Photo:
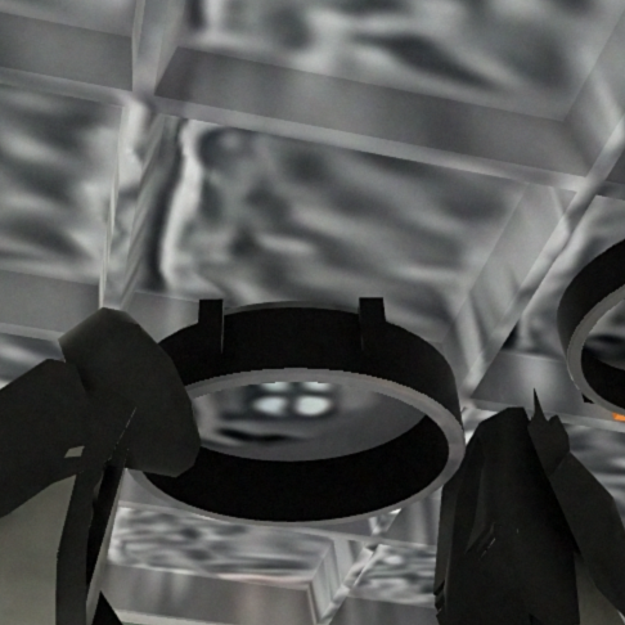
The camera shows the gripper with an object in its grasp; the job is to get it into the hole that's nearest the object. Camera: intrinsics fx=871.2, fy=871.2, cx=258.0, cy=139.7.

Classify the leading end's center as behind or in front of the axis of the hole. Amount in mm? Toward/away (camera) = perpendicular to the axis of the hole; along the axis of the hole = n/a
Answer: in front, 3.1 mm

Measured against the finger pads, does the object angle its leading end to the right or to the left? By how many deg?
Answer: 0°

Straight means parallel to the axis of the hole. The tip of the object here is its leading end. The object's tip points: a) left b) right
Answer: a

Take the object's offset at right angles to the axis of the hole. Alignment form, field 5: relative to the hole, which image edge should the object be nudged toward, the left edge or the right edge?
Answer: Right edge

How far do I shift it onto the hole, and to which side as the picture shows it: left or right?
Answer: 5.2 mm to the right

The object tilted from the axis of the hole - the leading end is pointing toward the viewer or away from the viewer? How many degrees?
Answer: toward, 6°

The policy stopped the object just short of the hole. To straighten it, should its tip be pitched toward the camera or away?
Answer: Its tip should be pitched away from the camera.
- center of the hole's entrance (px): (323, 272)
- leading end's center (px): (290, 381)
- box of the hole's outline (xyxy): [113, 110, 578, 395]
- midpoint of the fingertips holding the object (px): (293, 407)
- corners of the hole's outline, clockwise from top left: (150, 110), (578, 191), (454, 395), (113, 340)
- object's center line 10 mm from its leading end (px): (291, 446)
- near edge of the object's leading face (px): (288, 294)
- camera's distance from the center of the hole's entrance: 15.0 cm
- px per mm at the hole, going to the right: 5.9
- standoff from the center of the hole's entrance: 23.9 mm
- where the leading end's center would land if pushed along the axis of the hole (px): (292, 260)
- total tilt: 6°
